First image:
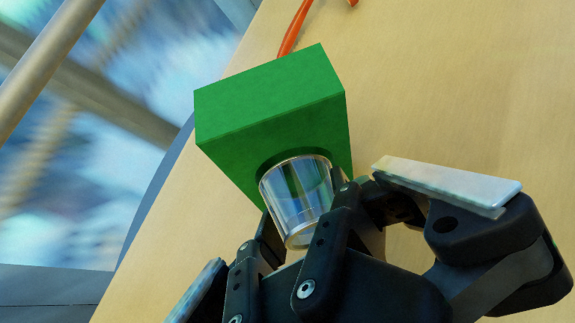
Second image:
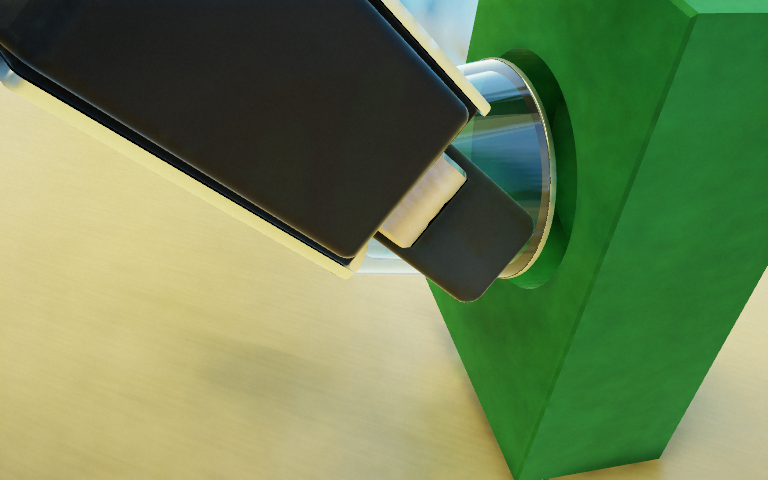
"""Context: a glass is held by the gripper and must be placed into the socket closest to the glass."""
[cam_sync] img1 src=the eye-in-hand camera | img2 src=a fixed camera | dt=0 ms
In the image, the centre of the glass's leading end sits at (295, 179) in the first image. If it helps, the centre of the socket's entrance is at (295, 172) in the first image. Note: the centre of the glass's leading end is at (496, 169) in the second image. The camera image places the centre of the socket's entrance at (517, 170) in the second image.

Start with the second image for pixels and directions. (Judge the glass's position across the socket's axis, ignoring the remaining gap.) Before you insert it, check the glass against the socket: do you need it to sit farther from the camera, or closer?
Closer

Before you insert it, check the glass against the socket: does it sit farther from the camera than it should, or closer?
Farther

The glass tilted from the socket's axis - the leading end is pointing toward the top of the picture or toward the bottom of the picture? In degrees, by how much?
up, 1°

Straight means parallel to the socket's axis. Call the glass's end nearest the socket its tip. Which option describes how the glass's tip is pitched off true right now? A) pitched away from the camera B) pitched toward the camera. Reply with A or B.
A

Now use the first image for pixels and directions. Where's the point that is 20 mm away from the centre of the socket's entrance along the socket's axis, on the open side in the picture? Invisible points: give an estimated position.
(303, 199)

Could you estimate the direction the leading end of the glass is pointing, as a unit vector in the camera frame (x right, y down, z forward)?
[-0.29, -0.75, 0.59]

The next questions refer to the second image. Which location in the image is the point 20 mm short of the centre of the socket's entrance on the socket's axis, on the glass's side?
(433, 175)

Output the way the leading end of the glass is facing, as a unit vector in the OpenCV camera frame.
[0.93, -0.11, 0.36]

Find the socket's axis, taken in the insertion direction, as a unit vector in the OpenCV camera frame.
[0.96, -0.08, 0.27]

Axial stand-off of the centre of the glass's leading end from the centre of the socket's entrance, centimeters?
0.5 cm

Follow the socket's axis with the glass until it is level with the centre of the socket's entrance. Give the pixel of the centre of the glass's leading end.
(515, 168)

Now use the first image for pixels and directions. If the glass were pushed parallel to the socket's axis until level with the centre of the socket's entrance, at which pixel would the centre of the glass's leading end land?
(294, 173)
